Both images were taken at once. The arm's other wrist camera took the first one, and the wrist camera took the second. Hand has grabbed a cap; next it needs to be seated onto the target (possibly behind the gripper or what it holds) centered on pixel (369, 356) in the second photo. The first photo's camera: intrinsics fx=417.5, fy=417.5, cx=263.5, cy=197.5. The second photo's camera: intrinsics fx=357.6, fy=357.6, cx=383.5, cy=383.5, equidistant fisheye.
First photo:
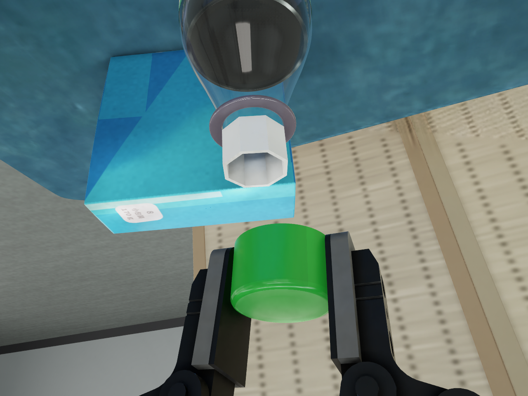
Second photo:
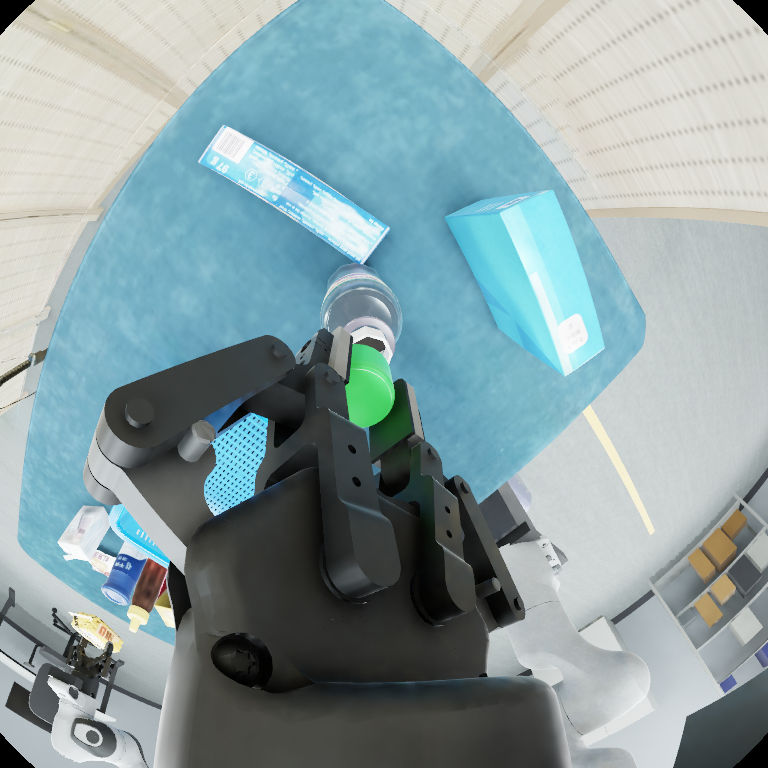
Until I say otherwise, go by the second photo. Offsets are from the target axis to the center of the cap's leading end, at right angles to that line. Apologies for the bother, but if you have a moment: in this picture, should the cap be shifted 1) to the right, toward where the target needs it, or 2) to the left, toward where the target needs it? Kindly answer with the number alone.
1
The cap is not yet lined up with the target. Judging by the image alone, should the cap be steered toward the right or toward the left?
Toward the right
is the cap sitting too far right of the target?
no
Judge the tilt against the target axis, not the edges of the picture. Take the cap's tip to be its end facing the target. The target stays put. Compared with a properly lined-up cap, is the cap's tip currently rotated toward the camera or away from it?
The tip is rotated 6° toward the camera.
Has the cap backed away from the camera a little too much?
No
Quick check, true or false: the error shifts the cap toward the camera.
True
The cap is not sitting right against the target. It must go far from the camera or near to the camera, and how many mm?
Far from the camera, by 5 mm.
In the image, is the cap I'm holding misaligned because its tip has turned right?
Yes
